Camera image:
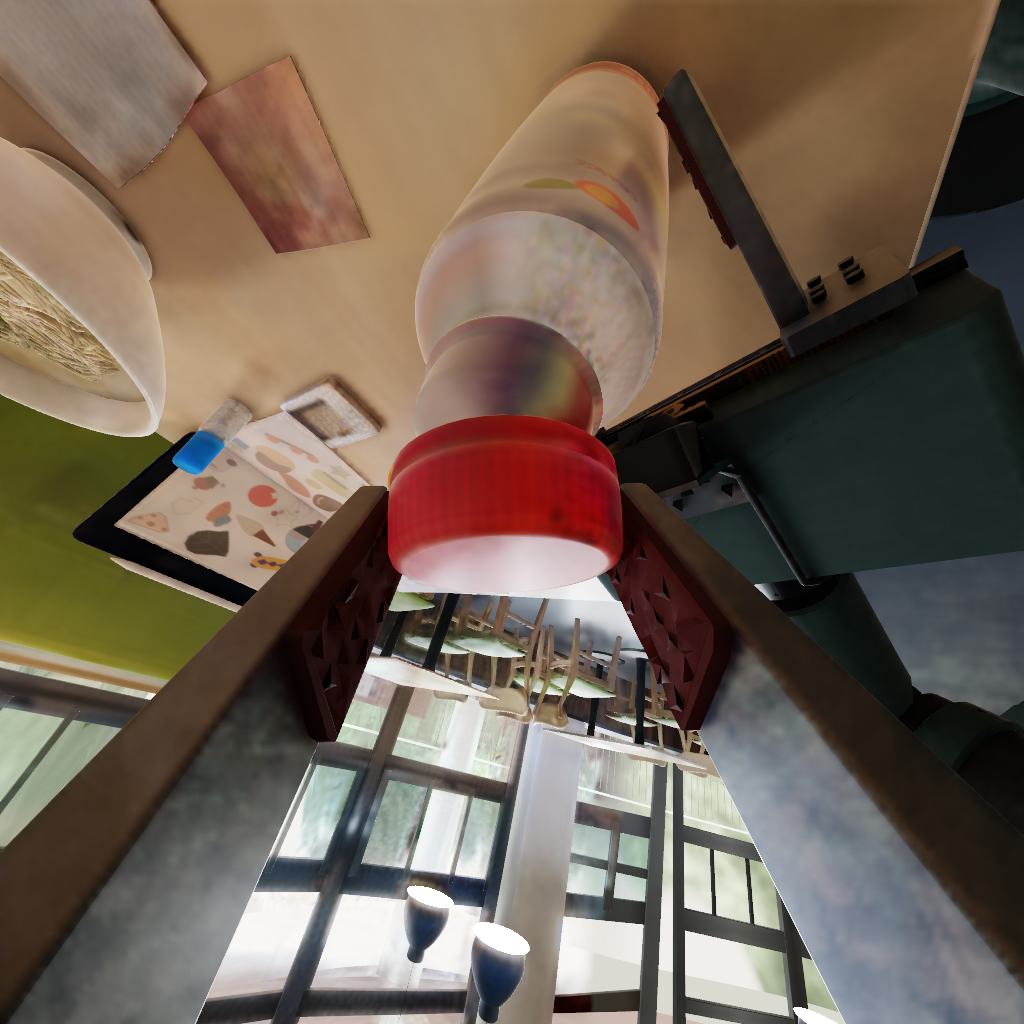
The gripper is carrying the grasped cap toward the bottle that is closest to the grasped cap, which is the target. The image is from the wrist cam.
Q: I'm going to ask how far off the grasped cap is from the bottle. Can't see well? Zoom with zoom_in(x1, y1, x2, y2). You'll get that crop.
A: zoom_in(370, 300, 700, 630)
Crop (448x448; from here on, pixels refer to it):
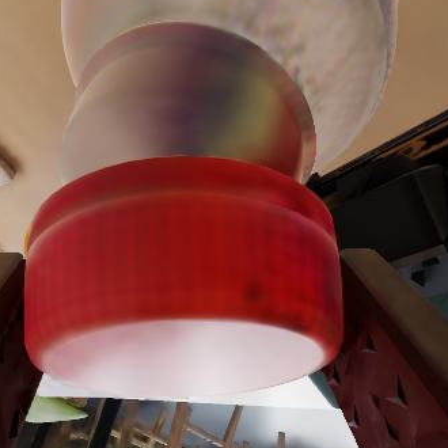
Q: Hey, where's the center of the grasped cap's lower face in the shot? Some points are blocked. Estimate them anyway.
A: (182, 248)
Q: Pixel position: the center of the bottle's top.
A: (172, 200)
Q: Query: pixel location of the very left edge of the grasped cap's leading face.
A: (30, 237)
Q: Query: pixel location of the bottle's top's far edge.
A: (154, 263)
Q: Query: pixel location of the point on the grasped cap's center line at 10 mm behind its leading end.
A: (184, 314)
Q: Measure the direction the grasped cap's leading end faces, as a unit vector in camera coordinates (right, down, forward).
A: [-0.03, -0.91, 0.41]
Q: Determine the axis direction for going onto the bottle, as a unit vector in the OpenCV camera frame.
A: [0.23, -0.82, 0.53]
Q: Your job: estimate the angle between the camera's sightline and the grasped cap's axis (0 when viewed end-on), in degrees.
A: 61
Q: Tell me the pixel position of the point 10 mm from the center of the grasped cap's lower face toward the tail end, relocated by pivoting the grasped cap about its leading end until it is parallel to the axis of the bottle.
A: (164, 307)
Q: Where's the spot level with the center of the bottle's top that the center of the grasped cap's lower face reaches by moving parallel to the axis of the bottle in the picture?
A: (196, 204)
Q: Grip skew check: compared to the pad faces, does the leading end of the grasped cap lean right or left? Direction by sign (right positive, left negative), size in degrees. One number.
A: 0
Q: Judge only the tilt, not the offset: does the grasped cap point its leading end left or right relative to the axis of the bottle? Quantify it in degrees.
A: 16° left
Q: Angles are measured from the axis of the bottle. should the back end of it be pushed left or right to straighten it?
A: left
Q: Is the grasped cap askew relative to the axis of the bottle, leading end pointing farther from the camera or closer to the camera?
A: closer
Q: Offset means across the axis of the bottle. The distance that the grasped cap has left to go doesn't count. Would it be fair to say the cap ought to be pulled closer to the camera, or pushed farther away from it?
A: pushed
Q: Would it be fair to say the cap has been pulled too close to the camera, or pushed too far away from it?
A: pulled
